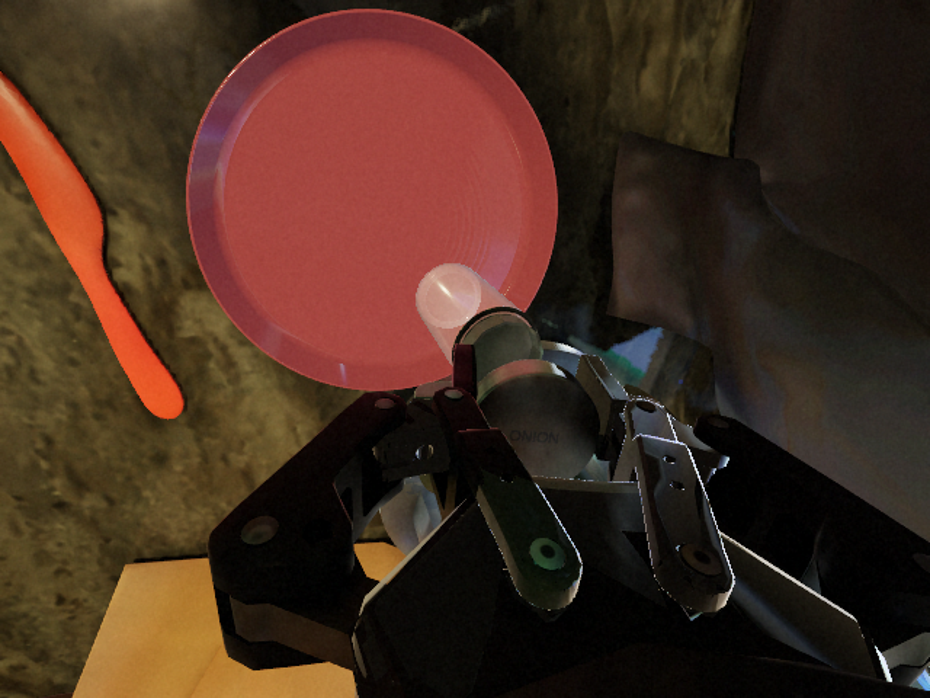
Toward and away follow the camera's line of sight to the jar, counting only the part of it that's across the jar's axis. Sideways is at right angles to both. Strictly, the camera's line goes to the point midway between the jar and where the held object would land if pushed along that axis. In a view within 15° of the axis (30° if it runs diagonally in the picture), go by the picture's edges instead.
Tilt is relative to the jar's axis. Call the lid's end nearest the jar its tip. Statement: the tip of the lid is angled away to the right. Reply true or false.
true
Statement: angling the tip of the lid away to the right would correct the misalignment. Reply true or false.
false
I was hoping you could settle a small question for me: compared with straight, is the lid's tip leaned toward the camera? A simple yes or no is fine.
No
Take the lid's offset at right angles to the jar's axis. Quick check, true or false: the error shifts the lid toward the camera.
True
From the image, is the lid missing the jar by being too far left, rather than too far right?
Yes
